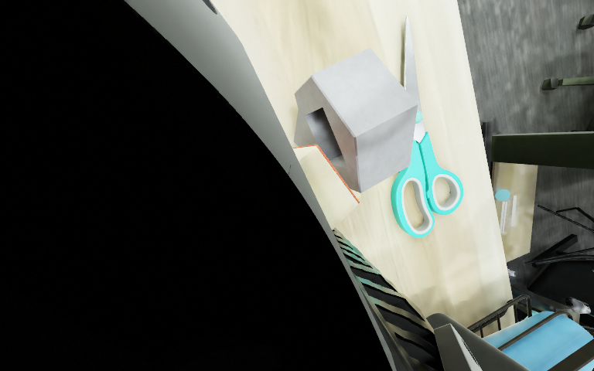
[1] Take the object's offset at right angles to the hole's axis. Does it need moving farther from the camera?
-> Yes.
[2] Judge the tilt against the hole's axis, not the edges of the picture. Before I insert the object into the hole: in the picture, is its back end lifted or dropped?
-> Dropped
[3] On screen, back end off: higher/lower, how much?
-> Lower, 14°
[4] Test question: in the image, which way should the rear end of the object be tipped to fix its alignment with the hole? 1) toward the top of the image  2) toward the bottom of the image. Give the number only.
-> 1
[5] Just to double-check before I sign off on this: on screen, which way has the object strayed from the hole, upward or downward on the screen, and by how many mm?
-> Downward, 14 mm
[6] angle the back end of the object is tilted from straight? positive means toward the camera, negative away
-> +3°
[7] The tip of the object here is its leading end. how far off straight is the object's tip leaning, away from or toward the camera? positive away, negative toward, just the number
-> +3°
